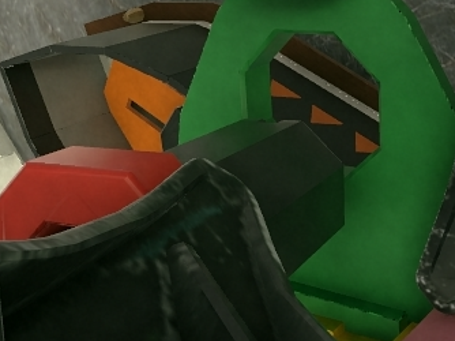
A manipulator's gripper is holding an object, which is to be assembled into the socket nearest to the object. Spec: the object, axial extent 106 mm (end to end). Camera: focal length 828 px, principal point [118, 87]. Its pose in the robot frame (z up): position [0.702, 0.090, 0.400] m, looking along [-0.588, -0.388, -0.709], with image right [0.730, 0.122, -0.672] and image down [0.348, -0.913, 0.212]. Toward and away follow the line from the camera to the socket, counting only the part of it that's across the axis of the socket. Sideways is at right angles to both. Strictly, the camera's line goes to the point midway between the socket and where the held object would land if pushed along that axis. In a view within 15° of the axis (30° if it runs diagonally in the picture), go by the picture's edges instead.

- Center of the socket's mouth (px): [306, 108]
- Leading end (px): [279, 185]
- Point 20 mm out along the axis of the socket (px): [270, 125]
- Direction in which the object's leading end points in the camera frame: [0.52, -0.13, 0.85]
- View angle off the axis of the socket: 33 deg
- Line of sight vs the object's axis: 25 deg
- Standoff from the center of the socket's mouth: 13 mm
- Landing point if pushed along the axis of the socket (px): [301, 173]

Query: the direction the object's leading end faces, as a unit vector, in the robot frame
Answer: [-0.16, -0.15, -0.97]

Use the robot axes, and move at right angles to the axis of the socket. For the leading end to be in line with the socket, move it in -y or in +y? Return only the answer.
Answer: +y

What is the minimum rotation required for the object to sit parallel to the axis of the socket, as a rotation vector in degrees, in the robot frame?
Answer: [9, -10, 0]

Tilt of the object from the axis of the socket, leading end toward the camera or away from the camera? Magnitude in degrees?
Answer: Away, 13 deg

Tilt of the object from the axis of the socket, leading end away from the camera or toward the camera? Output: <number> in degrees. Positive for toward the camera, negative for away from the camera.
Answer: -13

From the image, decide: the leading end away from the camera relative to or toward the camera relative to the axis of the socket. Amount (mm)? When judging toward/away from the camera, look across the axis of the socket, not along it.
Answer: Away, 13 mm

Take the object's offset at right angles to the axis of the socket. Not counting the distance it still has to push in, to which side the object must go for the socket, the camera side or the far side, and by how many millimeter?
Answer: To the camera side, 13 mm.

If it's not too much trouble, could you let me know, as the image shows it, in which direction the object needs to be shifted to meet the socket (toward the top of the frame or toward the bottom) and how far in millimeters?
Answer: Toward the top of the frame, 17 mm

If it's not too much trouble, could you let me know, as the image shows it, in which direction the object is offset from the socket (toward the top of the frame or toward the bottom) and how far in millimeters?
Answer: Toward the bottom of the frame, 17 mm
